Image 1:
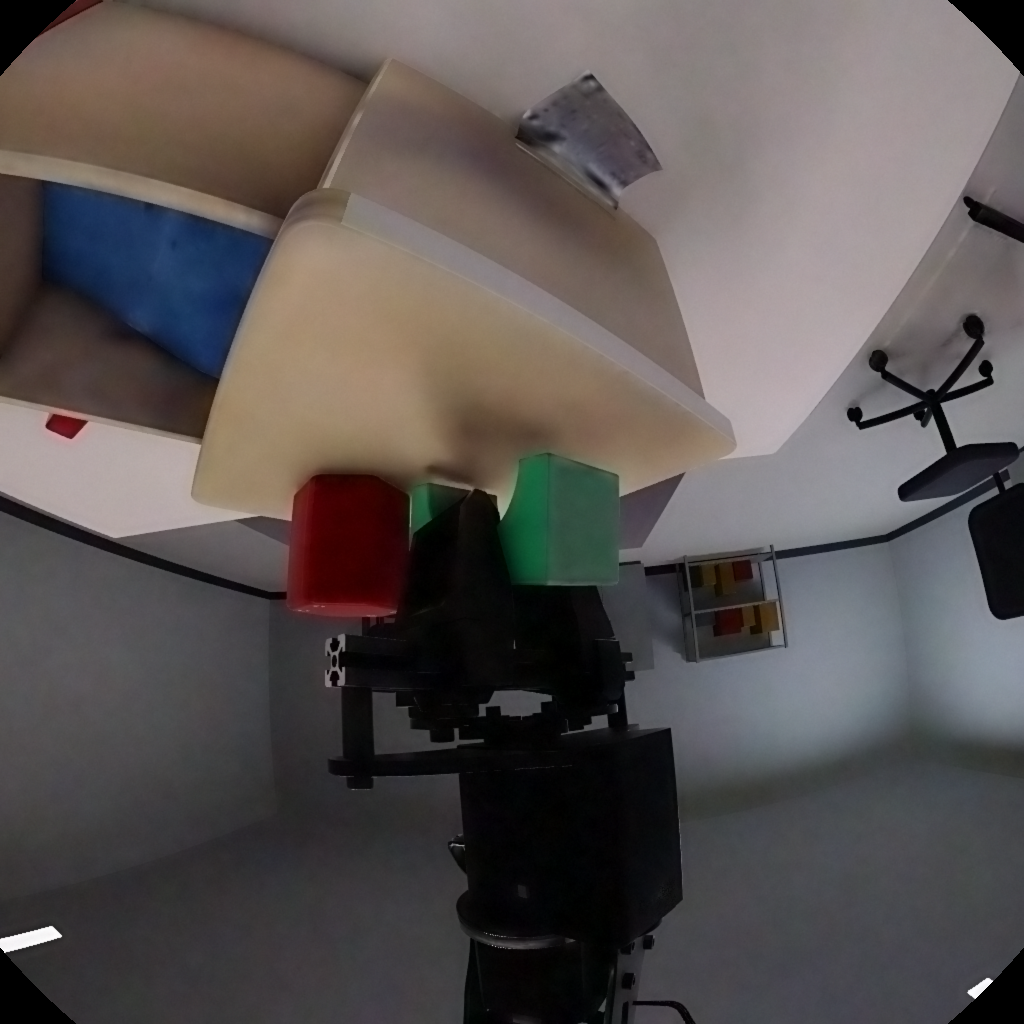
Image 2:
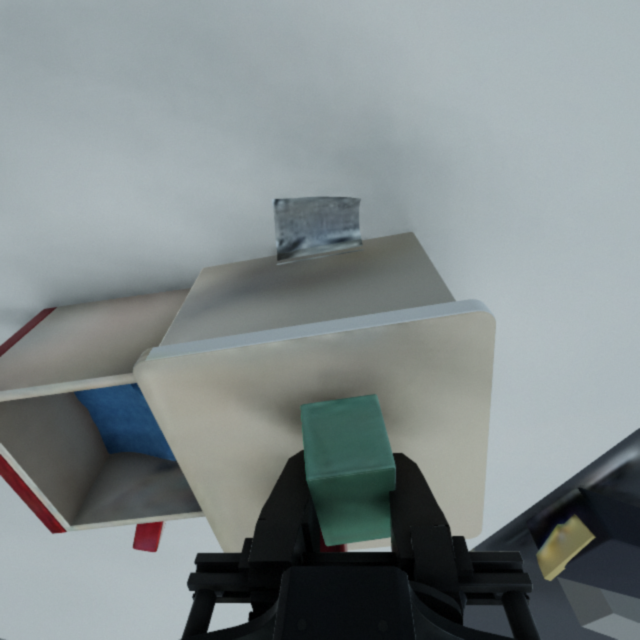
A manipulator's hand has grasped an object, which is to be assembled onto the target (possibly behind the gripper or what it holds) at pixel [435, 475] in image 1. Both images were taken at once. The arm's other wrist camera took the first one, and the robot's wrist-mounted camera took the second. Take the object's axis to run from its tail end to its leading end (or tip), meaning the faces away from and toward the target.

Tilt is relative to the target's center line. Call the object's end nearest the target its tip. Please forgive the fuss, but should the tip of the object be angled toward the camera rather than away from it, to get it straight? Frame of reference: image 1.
No
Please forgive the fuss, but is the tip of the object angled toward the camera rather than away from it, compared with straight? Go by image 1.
Yes
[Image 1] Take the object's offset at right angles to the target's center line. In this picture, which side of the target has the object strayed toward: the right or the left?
It has strayed toward the right.
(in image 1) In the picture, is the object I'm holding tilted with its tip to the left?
No
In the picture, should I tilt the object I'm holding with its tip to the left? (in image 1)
Yes
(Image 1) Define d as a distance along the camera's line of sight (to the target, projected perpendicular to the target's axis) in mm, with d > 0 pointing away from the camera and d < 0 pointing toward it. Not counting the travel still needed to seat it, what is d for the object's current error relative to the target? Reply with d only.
-17.3
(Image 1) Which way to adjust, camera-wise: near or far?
Far.
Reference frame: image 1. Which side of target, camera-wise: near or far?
Near.
